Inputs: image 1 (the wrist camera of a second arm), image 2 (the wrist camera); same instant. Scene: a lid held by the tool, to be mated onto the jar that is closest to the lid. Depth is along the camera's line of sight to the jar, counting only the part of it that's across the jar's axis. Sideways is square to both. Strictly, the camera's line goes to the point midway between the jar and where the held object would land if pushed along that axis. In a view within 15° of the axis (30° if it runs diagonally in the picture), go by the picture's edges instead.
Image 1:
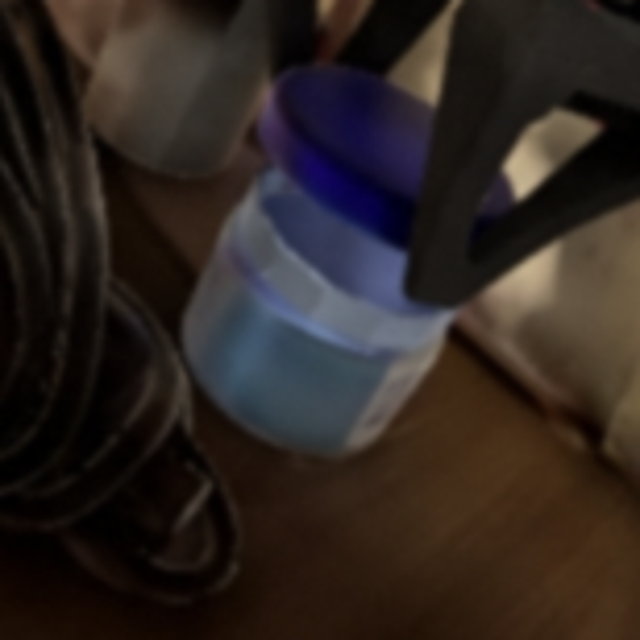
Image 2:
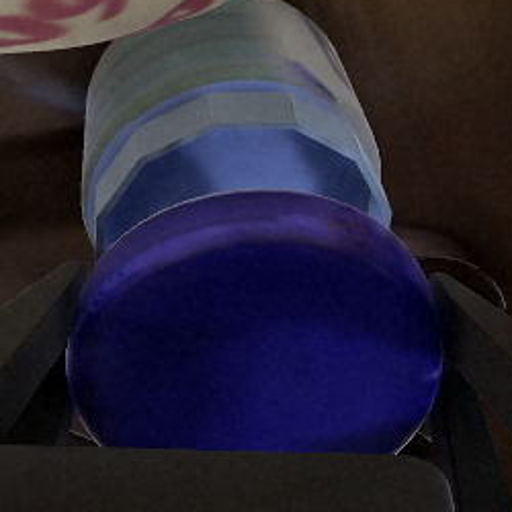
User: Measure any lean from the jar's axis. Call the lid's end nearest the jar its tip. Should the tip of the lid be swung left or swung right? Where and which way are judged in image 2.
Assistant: It should be swung left.

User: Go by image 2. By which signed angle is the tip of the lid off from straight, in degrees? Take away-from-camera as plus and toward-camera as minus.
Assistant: +2°

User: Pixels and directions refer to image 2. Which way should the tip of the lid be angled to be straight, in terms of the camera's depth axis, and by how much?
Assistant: Toward the camera, 2°

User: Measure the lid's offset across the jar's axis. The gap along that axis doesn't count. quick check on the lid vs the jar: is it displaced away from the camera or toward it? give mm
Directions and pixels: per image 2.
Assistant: away from the camera, 3.6 mm

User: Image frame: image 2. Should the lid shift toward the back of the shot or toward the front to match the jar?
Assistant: Toward the front
